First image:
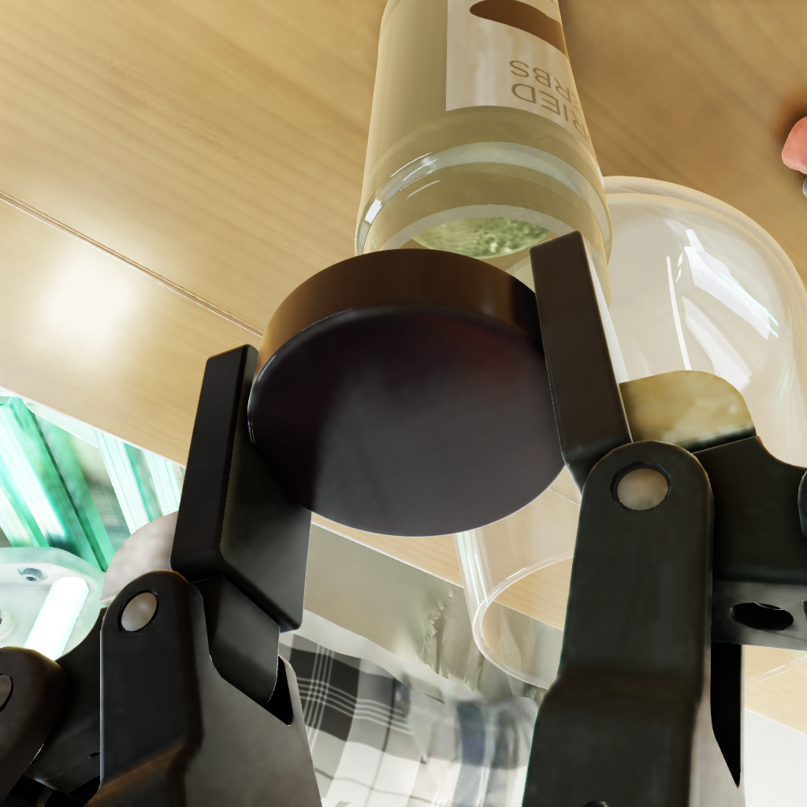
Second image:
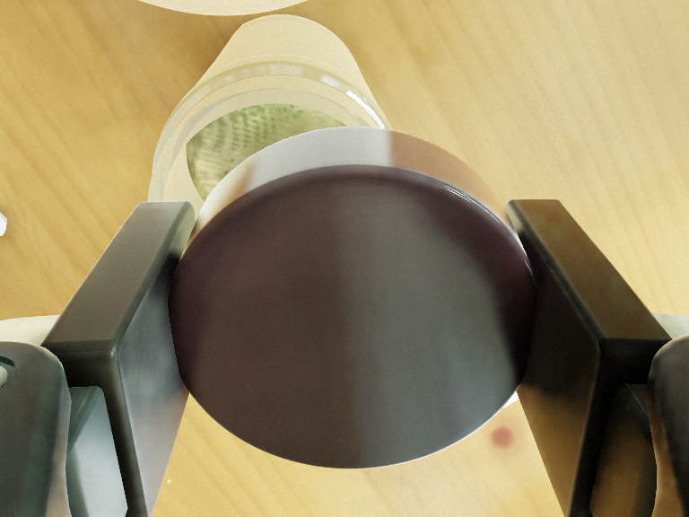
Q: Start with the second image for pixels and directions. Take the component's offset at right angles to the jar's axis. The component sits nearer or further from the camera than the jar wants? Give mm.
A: Further, 4.4 mm.
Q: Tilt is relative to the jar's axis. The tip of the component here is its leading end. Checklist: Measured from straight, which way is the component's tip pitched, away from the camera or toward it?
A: The tip is pitched 5.2° toward the camera.
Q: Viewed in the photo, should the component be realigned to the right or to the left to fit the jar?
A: Left
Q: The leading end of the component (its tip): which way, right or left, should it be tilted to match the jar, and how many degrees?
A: Left, 3.8°
